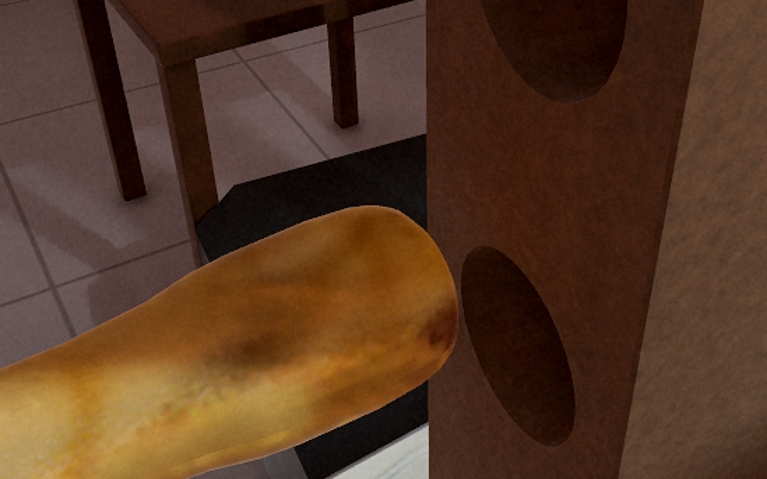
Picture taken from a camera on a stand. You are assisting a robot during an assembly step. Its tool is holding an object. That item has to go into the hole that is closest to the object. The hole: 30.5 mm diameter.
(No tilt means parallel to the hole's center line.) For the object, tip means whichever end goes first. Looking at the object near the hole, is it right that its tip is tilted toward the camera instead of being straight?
No
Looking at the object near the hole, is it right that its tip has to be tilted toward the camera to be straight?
Yes
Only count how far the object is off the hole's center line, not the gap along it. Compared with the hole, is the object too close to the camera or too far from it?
Too close
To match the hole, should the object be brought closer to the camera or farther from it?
Farther
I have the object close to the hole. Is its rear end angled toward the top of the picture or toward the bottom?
Bottom
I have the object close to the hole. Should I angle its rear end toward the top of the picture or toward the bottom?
Top
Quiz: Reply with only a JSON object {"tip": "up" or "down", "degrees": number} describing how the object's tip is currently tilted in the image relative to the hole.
{"tip": "up", "degrees": 2}
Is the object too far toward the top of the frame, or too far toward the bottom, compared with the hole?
Too far toward the top
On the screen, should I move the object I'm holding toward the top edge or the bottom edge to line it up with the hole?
bottom
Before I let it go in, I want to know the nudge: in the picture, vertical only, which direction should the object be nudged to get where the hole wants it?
Down
